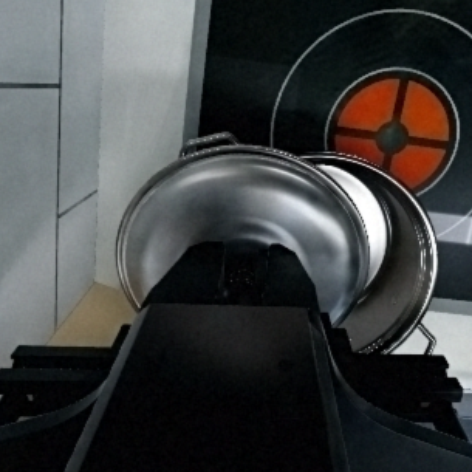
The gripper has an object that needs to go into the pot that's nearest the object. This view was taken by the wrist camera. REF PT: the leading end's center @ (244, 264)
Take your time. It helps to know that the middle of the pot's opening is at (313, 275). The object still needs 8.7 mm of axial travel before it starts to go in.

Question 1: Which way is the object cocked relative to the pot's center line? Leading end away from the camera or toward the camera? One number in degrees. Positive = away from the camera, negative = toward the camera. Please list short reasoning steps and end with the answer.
If it were straight, the object would be seen about 28° from end-on
It's seen about 35° from end-on
Its rear end leans 35 - 28 = 7° away from the camera, so its leading end points toward the camera
Answer: -7

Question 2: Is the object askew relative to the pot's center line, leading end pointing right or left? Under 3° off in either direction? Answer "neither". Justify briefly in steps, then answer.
Leading end at (244, 264)
10 mm back along its center line: (242, 281)
If it were straight, that would be at (242, 278)
The difference has a component of 0.9 px left
At about 2.98 px/mm, that's 0.9 / 2.98 = 0.3 mm
Its rear end leans asin(0.3 / 10) = 2° that way, so its leading end points right
Answer: neither

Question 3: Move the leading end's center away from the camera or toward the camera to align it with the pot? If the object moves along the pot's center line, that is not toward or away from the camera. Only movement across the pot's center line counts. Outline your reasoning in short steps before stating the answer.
Leading end at (244, 264), pot at (313, 275)
Gap along the axis ≈ 8.7 mm
Pushed straight in, it lands at (245, 253)
Its miss has a component of 29.7 px toward the camera
Scale that way ≈ 2.35 px/mm
Offset = 29.7 / 2.35 = 12.6 mm
Answer: away

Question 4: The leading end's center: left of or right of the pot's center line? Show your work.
Leading end at (244, 264), pot at (313, 275)
Gap along the axis ≈ 8.7 mm
Pushed straight in, it lands at (245, 253)
Its miss has a component of 66.2 px left
Scale that way ≈ 2.58 px/mm
Offset = 66.2 / 2.58 = 25.7 mm
Answer: left

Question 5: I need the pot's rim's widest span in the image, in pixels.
237

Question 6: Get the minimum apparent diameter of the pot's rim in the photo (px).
214

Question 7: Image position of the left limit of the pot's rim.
(195, 288)

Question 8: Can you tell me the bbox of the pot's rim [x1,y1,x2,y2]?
[193, 159, 430, 375]

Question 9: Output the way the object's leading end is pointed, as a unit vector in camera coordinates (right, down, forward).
[-0.02, -0.34, 0.94]

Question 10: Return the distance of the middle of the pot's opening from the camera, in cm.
15.7 cm
